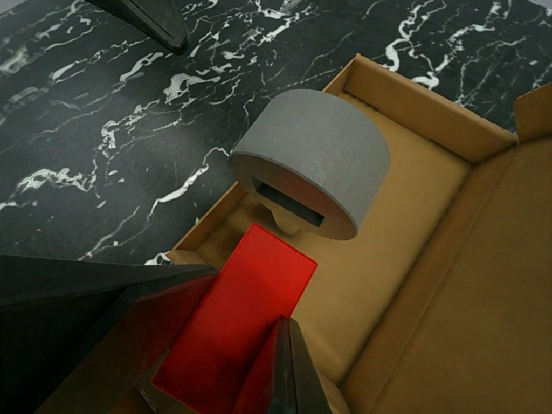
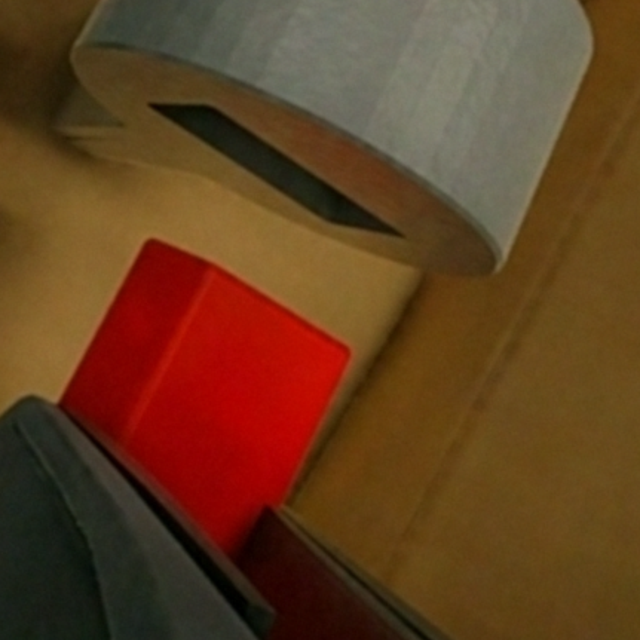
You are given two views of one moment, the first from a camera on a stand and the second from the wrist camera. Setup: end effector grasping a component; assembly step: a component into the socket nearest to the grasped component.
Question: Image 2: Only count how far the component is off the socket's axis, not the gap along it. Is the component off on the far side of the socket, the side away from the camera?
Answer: Yes
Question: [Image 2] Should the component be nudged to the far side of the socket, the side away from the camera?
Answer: No
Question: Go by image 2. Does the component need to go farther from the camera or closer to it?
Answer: Closer to the camera, by 6.3 mm.
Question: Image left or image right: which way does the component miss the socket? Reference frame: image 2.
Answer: Image right
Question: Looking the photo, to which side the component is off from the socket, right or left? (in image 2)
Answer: Right
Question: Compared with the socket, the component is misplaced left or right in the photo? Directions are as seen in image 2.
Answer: Right
